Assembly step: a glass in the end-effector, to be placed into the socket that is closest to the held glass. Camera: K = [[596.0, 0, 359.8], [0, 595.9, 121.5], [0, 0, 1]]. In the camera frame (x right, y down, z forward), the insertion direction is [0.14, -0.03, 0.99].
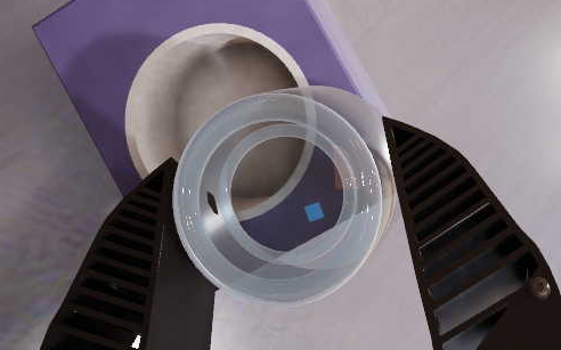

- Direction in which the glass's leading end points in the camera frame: [0.12, -0.02, 0.99]
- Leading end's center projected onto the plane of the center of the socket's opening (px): [317, 176]
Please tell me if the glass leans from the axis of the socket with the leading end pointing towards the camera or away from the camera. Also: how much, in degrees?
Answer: 1° away
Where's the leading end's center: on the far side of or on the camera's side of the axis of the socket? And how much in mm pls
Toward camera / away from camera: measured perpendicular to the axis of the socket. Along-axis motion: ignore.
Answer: 23.7 mm to the camera's side
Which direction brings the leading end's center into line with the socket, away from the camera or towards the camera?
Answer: Away
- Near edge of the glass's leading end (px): [404, 154]
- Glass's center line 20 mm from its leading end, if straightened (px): [297, 188]
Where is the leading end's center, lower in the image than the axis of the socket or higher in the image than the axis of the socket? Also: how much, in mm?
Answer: 21.5 mm lower
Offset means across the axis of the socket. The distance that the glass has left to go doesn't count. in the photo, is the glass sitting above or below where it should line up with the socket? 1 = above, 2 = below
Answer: 2
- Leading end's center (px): [315, 177]
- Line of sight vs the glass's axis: 13°
